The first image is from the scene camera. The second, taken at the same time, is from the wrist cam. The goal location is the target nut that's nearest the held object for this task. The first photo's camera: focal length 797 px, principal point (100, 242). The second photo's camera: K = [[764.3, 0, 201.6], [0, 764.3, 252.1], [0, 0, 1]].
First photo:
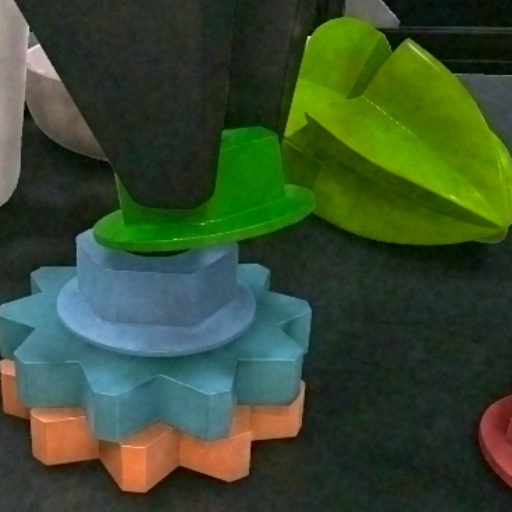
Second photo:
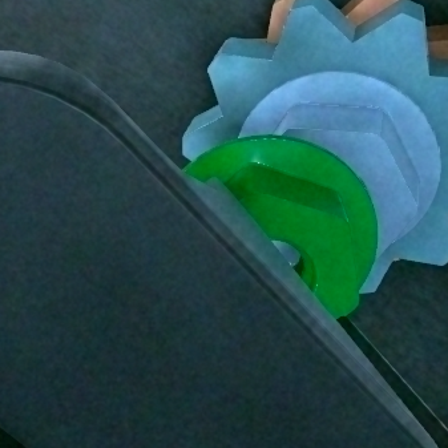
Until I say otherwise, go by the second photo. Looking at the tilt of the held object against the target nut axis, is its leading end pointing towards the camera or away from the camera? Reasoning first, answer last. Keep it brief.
Leading end at (264, 239)
10 mm back along its center line: (268, 271)
If it were straight, that would be at (252, 275)
The difference has a component of 7.2 px towards the camera
At about 5.7 px/mm, that's 7.2 / 5.7 = 1.3 mm
Its rear end leans asin(1.3 / 10) = 7° that way, so its leading end points away from the camera
So: Away
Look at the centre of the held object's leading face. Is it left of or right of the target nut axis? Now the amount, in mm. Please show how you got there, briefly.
Leading end at (264, 239), target nut at (327, 203)
Gap along the axis ≈ 6.1 mm
Pushed straight on, it lands at (270, 219)
Its miss has a component of 50.7 px left
Scale that way ≈ 6.4 px/mm
Offset = 50.7 / 6.4 = 7.9 mm
So: 7.9 mm left
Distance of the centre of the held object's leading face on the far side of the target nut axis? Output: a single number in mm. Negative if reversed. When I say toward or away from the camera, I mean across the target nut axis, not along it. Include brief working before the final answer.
The second photo: leading end at (264, 239), target nut at (327, 203)
The first photo: leading end at (202, 221), target nut at (156, 240)
Let g be the gap along the axis, d the offset away from the second photo's camera, and s the offset to the right in the second photo
s ≈ -7.9 mm
In the second photo it looks 7.2 mm out along the axis: 0.49 g + 0.87 d + 0.06 s = 7.2
In the first photo it looks 3.0 mm out along the axis: 0.92 g + 0.09 d + 0.39 s = 3.0
Solving: g = 6.1 mm, d = 5.4 mm
So: 5.4
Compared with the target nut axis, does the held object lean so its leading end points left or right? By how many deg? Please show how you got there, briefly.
Leading end at (264, 239)
10 mm back along its center line: (268, 271)
If it were straight, that would be at (252, 275)
The difference has a component of 14.3 px right
At about 7.05 px/mm, that's 14.3 / 7.05 = 2.0 mm
Its rear end leans asin(2.0 / 10) = 12° that way, so its leading end points left
So: 12° left
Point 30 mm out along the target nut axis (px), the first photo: (157, 57)
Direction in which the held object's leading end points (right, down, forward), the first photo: [0.18, 0.96, 0.23]
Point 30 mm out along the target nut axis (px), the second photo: (303, 321)
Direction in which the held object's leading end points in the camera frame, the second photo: [0.01, -0.47, 0.88]
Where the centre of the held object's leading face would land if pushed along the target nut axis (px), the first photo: (201, 256)
